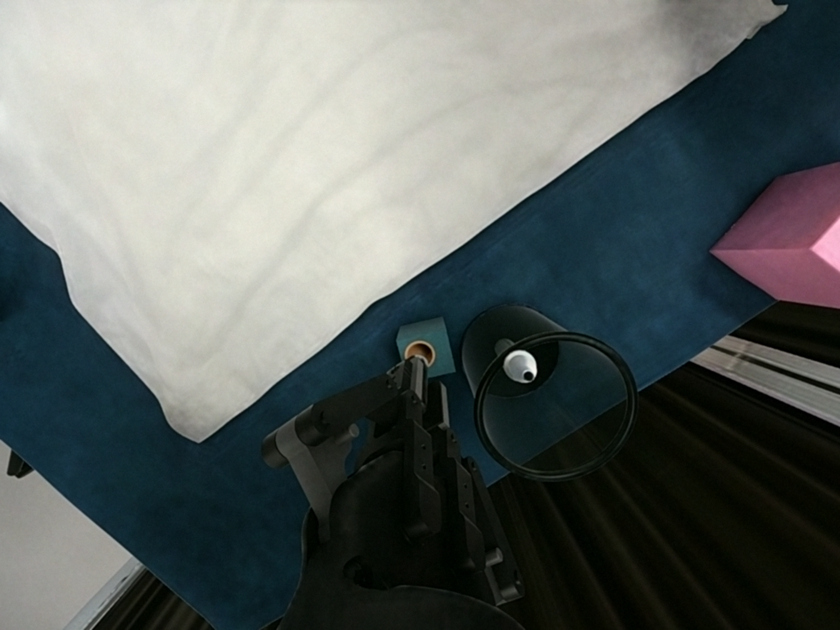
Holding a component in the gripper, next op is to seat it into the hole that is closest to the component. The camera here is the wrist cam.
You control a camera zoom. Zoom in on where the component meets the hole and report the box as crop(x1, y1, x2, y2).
crop(360, 310, 460, 410)
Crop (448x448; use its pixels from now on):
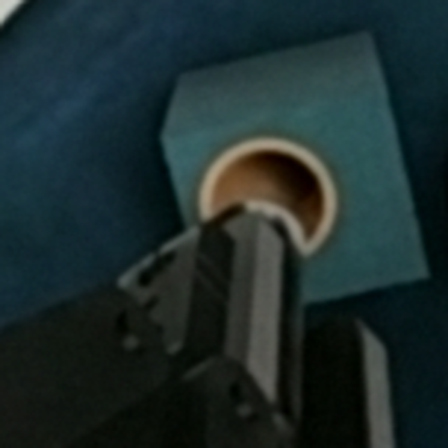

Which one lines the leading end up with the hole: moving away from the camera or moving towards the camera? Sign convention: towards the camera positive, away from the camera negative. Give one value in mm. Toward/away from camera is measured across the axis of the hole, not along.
4.9

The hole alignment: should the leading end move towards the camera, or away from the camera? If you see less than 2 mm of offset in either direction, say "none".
towards

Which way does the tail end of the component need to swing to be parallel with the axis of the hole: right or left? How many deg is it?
0°

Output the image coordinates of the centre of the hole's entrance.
(267, 203)

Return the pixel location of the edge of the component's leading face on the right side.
(305, 245)

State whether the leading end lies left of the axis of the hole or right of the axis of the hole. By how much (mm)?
left, 1.9 mm

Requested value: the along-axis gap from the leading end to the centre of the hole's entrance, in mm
4.7 mm

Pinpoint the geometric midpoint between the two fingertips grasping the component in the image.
(261, 338)

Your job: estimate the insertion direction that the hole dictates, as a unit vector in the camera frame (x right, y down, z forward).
[0.01, -0.21, 0.98]

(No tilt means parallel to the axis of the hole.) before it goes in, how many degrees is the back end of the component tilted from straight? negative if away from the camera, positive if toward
-14°

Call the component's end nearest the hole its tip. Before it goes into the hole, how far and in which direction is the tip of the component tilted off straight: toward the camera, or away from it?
14° toward the camera

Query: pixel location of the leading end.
(254, 242)

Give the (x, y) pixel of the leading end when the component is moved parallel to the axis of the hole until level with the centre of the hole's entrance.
(254, 232)
